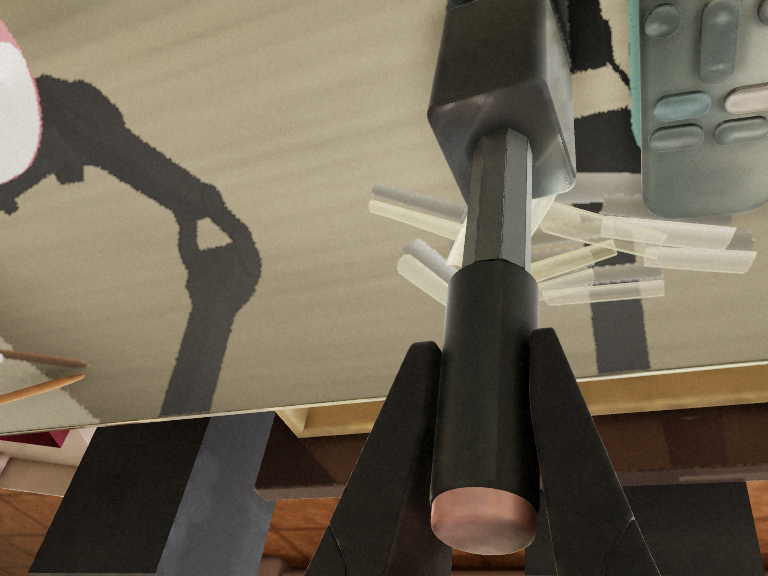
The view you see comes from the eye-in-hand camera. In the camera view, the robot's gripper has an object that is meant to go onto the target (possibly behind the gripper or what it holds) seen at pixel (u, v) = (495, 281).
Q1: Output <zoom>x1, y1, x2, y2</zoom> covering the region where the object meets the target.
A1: <zoom>330, 200, 660, 530</zoom>
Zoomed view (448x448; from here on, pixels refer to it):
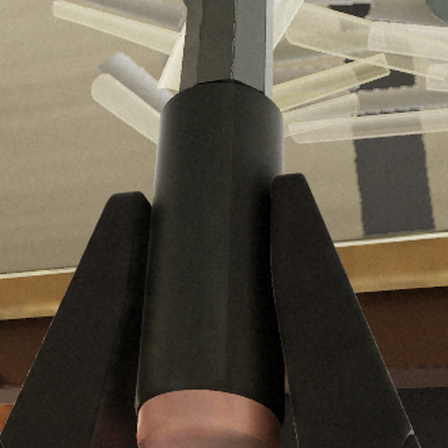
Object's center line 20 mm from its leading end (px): [215, 245]
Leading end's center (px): [221, 125]
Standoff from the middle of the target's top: 0.6 mm
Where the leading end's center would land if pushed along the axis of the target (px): [221, 121]
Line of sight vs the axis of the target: 47 degrees
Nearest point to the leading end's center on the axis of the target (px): [224, 114]
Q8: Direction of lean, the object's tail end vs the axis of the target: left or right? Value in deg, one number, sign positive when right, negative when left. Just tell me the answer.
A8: +1
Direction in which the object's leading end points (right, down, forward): [0.13, -0.75, 0.65]
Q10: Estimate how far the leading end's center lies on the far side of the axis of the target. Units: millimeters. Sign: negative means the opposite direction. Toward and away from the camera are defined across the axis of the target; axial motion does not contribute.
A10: +2.2
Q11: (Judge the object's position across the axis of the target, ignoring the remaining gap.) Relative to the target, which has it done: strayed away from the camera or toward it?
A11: away
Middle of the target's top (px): [224, 111]
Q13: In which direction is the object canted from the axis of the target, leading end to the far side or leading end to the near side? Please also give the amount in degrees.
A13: 1 degree to the near side
